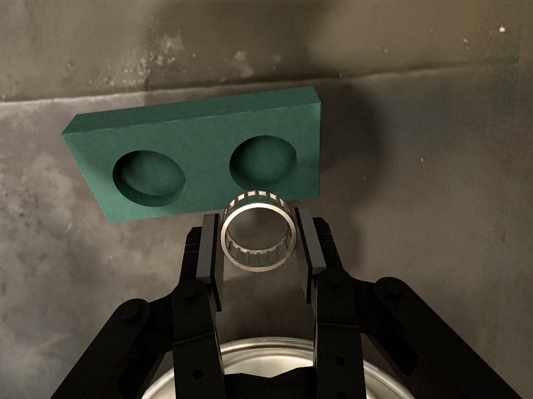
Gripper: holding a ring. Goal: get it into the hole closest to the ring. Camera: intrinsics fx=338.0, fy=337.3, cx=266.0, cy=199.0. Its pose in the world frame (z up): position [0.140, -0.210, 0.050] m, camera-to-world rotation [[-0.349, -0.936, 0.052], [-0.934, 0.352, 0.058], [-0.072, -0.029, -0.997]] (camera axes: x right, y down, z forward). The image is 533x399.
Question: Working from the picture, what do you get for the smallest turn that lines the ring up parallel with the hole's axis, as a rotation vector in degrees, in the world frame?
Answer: [-5, -19, -2]
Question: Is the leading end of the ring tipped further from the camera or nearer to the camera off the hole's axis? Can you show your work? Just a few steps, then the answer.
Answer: If it were straight, the ring would be seen about 43° from end-on
It's seen about 24° from end-on
Its rear end leans 43 - 24 = 19° nearer to the camera, so its leading end points further from the camera
=> Further
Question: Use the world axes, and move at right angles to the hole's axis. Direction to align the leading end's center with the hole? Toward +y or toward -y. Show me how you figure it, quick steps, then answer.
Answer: Move to the right ≈ 6.8 mm, along [-0.24, -0.97, -0.08]
Move further from the camera ≈ -6.9 mm, along [-0.71, 0.23, -0.67]
y: 6.8 × -0.97 + -6.9 × 0.23 = -8.2 mm
=> -y
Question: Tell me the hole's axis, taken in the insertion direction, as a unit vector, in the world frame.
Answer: [0.66, -0.10, -0.74]
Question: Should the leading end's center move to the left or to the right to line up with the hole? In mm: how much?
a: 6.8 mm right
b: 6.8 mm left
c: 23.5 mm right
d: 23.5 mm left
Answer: a
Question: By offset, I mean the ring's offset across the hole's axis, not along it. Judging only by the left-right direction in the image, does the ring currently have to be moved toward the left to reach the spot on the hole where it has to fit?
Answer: No
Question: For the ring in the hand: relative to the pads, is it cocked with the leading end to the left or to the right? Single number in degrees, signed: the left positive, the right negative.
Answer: 0
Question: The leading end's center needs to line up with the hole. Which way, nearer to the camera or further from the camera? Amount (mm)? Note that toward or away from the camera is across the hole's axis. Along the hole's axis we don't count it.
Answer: Nearer, 6.9 mm
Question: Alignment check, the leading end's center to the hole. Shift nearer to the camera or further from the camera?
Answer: Nearer
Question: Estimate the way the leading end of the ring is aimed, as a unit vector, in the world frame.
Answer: [0.39, -0.01, -0.92]
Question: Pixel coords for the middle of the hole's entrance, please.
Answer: (264, 166)
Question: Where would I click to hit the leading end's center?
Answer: (257, 221)
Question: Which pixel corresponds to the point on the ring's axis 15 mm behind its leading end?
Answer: (258, 235)
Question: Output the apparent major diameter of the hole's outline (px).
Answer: 70 px
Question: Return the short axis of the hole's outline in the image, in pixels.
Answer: 58 px
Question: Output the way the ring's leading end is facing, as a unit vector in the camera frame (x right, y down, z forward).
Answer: [-0.06, -0.34, 0.94]
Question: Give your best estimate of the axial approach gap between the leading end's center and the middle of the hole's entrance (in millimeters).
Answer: 36.0 mm
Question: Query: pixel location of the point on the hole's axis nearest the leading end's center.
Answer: (270, 209)
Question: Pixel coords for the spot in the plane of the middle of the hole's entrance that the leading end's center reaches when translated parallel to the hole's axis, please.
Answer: (253, 178)
